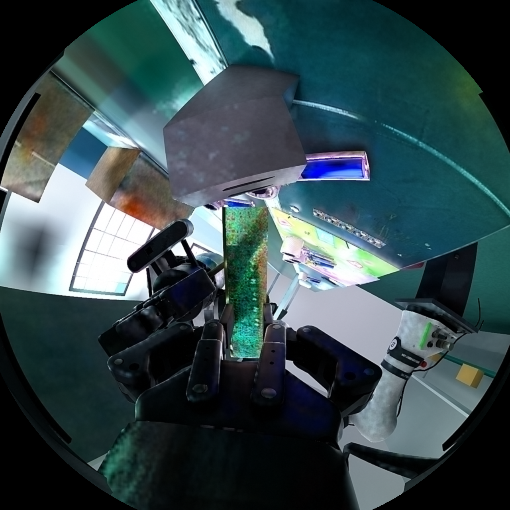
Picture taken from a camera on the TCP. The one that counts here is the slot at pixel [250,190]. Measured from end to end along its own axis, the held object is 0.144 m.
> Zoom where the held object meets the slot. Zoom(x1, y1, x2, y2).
zoom(160, 140, 360, 340)
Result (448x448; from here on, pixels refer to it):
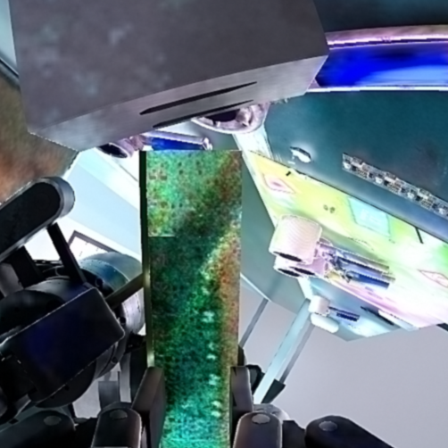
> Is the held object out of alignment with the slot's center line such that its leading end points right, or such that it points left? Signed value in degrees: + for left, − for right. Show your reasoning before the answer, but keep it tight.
Leading end at [189, 149]
50 mm back along its center line: [190, 295]
If it were straight, that would be at [226, 299]
The difference has a component of 35.7 px left
At about 2.96 px/mm, that's 35.7 / 2.96 = 12.1 mm
Its tail end leans asin(12.1 / 50) = 14° that way, so its leading end points right
Answer: -14
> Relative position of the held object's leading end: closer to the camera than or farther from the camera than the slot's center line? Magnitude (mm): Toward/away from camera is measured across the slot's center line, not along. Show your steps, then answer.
Leading end at [189, 149], slot at [202, 113]
Gap along the axis ≈ 11.4 mm
Pushed straight in, it lands at [181, 116]
Its miss has a component of 1.8 px closer to the camera
Scale that way ≈ 0.71 px/mm
Offset = 1.8 / 0.71 = 2.5 mm
Answer: 2.5 mm closer
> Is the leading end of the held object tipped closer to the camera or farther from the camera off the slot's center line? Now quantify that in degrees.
11° closer
